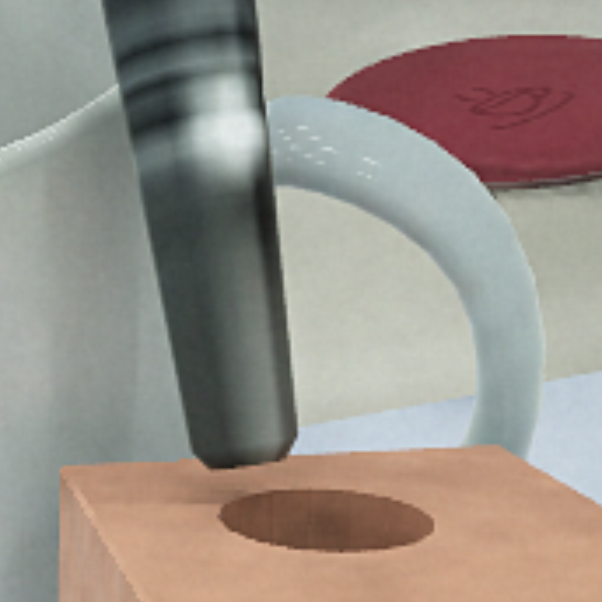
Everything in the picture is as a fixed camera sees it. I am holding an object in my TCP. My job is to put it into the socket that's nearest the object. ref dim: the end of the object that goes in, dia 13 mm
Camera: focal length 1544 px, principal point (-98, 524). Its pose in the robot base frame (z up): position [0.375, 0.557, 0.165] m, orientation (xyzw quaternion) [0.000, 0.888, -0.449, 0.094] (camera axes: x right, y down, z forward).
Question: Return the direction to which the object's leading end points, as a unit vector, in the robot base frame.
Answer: [-0.06, 0.54, -0.84]

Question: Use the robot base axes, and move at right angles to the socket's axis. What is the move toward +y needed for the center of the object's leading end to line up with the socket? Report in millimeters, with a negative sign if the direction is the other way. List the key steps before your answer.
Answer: Move to the right ≈ 7.1 mm, along [-0.99, 0.14, -0.06]
Move away from the viewer ≈ -3.2 mm, along [-0.11, -0.94, -0.33]
y: 7.1 × 0.14 + -3.2 × -0.94 = 4.0 mm
Answer: 4.0

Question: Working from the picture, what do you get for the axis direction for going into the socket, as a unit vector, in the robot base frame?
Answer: [0.10, 0.32, -0.94]

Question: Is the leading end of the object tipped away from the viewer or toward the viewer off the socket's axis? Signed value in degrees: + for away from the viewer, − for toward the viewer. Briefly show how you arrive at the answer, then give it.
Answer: If it were straight, the object would be seen about 74° from end-on
It's seen about 87° from end-on
Its back end leans 87 - 74 = 13° away from the viewer, so its leading end points toward the viewer
Answer: -13

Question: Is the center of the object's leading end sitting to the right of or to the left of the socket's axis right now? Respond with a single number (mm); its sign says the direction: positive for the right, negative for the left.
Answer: -7.1

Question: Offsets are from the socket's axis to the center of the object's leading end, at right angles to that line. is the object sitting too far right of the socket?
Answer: no

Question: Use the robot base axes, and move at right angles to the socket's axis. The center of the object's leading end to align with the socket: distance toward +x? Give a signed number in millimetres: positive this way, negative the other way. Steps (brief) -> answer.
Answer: Move to the right ≈ 7.1 mm, along [-0.99, 0.14, -0.06]
Move away from the viewer ≈ -3.2 mm, along [-0.11, -0.94, -0.33]
x: 7.1 × -0.99 + -3.2 × -0.11 = -6.7 mm
Answer: -6.7

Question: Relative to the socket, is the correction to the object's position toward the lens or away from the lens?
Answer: Toward the lens

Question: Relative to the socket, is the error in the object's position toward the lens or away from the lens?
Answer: Away from the lens

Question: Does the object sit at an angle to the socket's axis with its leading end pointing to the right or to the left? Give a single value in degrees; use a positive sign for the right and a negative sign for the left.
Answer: 11

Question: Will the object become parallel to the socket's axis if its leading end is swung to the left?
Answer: yes

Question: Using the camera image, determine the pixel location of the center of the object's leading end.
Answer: (247, 465)

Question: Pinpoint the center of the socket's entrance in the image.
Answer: (324, 518)

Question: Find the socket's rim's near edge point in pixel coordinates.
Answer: (325, 552)

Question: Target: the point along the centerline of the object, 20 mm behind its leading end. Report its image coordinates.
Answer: (216, 251)

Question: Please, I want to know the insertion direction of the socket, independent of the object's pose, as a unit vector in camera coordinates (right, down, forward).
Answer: [0.03, 0.95, 0.31]

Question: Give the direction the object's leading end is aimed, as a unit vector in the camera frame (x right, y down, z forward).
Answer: [0.16, 0.99, 0.05]

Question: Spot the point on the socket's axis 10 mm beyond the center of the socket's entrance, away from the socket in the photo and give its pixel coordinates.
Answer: (331, 411)

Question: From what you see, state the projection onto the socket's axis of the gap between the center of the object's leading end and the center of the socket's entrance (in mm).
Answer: 3.9 mm

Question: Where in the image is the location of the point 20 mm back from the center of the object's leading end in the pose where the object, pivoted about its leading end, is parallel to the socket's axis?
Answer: (256, 248)

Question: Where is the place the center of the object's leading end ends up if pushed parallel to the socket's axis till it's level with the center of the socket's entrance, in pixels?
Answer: (246, 504)

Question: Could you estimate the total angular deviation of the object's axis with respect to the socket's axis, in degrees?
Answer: 17 degrees
